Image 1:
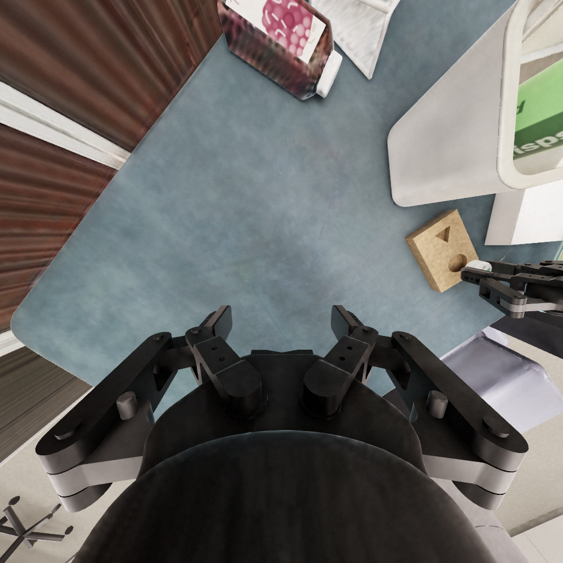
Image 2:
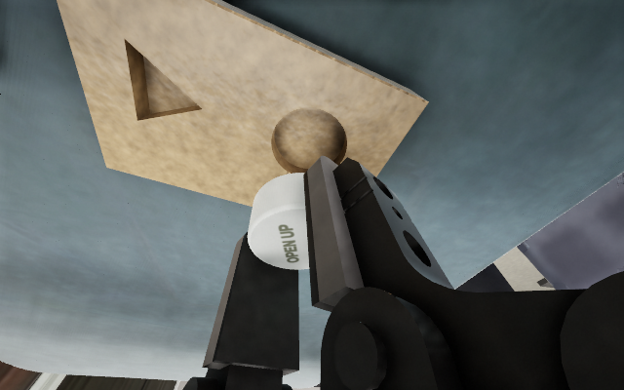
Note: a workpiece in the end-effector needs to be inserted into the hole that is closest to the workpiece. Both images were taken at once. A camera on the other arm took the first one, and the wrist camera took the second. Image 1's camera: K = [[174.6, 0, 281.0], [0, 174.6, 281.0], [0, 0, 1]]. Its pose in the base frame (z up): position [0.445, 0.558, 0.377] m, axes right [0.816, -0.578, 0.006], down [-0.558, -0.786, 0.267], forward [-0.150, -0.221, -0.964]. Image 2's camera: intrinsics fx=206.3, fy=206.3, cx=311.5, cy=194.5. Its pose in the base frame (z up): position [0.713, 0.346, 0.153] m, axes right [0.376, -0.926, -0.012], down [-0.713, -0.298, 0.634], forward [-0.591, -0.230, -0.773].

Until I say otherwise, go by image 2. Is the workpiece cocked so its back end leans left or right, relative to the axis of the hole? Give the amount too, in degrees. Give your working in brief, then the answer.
Leading end at (299, 209)
10 mm back along its center line: (300, 233)
If it were straight, that would be at (297, 232)
The difference has a component of 2.7 px right
At about 3.29 px/mm, that's 2.7 / 3.29 = 0.8 mm
Its back end leans asin(0.8 / 10) = 5° that way, so its leading end points left
Final answer: 5 degrees right
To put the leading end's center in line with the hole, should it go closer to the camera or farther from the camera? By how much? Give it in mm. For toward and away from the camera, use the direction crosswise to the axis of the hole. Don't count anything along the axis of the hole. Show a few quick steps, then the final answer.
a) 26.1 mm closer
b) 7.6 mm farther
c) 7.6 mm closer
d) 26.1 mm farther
Image 2: leading end at (299, 209), hole at (309, 147)
Image 1: leading end at (472, 269), hole at (457, 263)
Let g be the gap along the axis, d the offset away from image 2's camera, and s the offset to the right in image 2
s ≈ -2.0 mm
In image 2 it looks 21.1 mm out along the axis: 0.44 g + 0.9 d + 0.02 s = 21.1
In image 1 it looks 19.7 mm out along the axis: 0.72 g - 0.32 d + 0.61 s = 19.7
Solving: g = 32.4 mm, d = 7.6 mm
Final answer: c
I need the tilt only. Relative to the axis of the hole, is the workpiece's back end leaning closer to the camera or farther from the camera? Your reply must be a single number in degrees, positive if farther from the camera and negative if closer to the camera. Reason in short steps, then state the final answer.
If it were straight, the workpiece would be seen about 44° from end-on
It's seen about 45° from end-on
Its back end leans 45 - 44 = 1° farther from the camera, so its leading end points closer to the camera
Final answer: 1
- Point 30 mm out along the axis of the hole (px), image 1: (475, 266)
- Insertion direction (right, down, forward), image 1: [-0.01, -0.27, 0.96]
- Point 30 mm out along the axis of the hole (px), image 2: (307, 188)
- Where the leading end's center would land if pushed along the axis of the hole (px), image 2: (303, 161)
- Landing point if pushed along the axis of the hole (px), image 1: (453, 265)
